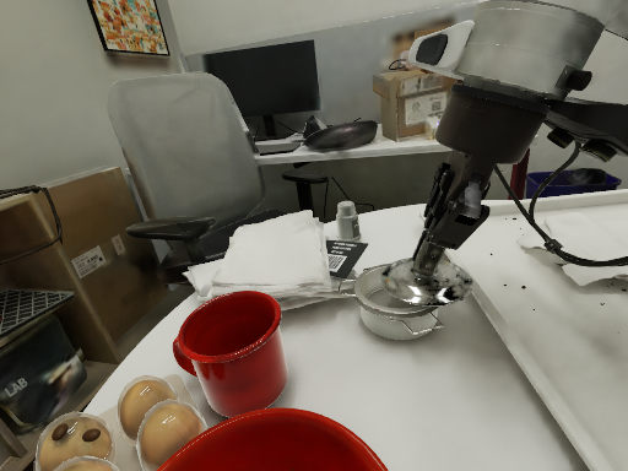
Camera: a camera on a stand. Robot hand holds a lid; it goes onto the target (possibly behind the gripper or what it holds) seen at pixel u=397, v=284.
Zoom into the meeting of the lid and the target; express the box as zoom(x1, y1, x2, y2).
zoom(290, 160, 580, 450)
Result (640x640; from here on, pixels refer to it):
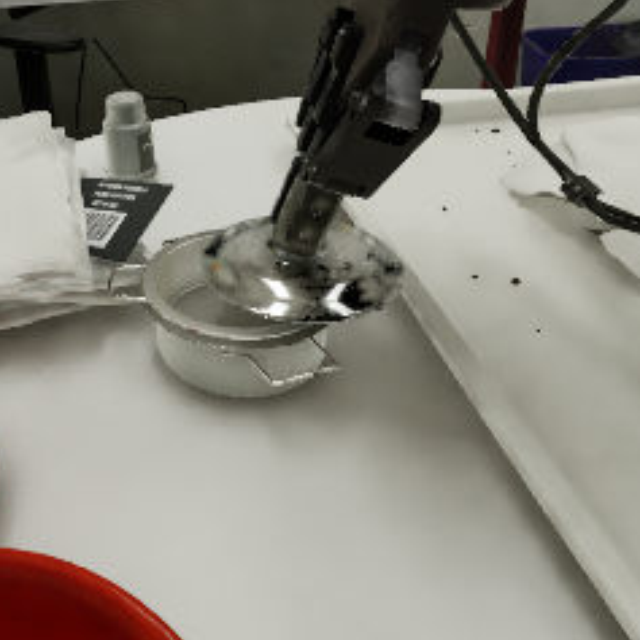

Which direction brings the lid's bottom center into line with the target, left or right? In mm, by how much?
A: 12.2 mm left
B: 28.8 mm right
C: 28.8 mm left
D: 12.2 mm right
C

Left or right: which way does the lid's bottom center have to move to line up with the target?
left

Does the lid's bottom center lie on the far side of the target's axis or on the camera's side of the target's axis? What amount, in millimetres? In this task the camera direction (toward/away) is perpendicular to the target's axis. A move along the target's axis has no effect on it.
Unclear from this view: somewhere between 12.0 mm to the camera's side and 1.0 mm to the camera's side. I'd look again from closer, or from another side.
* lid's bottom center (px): [296, 263]
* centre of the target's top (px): [237, 275]
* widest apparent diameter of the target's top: 199 px
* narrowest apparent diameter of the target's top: 108 px
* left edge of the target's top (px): [142, 271]
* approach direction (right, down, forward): [0.12, 0.90, 0.41]
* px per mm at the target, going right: 2.0
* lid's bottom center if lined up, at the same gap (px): [237, 258]
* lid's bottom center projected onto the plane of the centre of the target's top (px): [296, 281]
